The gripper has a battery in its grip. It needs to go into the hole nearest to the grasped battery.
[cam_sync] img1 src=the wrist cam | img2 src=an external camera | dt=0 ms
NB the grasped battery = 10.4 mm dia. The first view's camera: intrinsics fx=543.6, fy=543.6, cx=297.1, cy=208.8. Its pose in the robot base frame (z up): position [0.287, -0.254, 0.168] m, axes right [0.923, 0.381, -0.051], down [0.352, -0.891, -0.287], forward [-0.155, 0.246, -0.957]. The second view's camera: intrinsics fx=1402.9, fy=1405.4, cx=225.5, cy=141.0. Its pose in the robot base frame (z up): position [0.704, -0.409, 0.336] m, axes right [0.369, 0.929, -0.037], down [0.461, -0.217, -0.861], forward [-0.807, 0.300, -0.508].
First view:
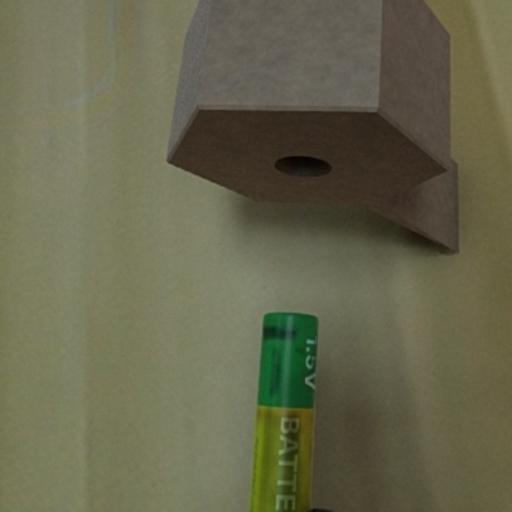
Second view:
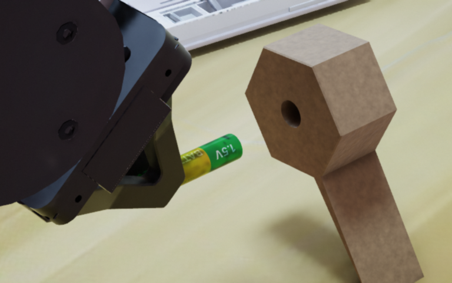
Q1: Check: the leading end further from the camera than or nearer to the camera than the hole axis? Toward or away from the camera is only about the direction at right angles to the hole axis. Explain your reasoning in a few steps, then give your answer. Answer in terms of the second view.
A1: The second view: leading end at [234, 145], hole at [290, 113]
The first view: leading end at [291, 315], hole at [303, 167]
Let g be the gap along the axis, d the offset away from the second view's camera, and s the offset downward in the second view
s ≈ 2.1 mm
In the second view it looks 24.4 mm out along the axis: 0.82 g + 0.58 d = 24.4
In the first view it looks -0.1 mm across the axis (right is positive): -0.75 d + 0.66 s = -0.1
Solving: g = 28.4 mm, d = 2.0 mm
Final answer: further
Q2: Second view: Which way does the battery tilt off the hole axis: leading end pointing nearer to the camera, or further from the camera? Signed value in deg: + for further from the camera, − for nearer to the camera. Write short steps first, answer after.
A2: If it were straight, the battery would be seen about 57° from end-on
It's seen about 56° from end-on
Its back end leans 57 - 56 = 1° nearer to the camera, so its leading end points further from the camera
Final answer: 1
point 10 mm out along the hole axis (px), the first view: [299, 215]
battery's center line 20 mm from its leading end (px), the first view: [284, 430]
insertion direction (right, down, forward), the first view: [0.08, -0.96, 0.28]
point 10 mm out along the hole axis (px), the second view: [271, 122]
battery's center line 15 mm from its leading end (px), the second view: [204, 159]
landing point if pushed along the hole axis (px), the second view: [290, 120]
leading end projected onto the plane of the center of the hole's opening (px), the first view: [302, 172]
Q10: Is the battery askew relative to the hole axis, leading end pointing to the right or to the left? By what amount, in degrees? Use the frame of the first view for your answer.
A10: left, 1°
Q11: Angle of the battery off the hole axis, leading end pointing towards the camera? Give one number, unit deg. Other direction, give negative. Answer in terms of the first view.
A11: -1
